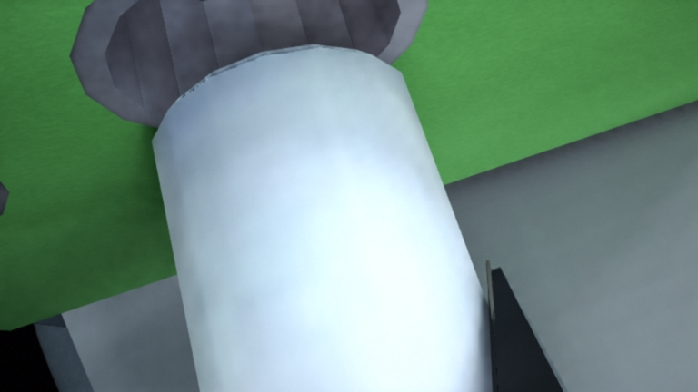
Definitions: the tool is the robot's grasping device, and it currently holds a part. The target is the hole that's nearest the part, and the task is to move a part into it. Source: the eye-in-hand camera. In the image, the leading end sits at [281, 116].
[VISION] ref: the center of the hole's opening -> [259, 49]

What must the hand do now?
Tilt the part's back end 4° to the far side, pivoting on its leading end. Shift the part 0.1 cm left and 1.1 cm to the near side. Then slide it straight in.
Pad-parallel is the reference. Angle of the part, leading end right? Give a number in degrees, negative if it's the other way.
-1
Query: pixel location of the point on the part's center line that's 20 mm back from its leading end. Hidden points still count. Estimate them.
[318, 247]
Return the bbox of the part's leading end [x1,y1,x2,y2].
[154, 36, 396, 175]
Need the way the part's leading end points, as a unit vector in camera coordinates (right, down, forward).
[-0.27, -0.89, 0.37]
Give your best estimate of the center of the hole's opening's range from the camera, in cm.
8.6 cm
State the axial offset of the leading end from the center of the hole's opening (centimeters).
0.4 cm
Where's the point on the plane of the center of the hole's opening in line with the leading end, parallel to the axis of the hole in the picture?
[274, 90]
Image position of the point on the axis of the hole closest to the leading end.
[267, 78]
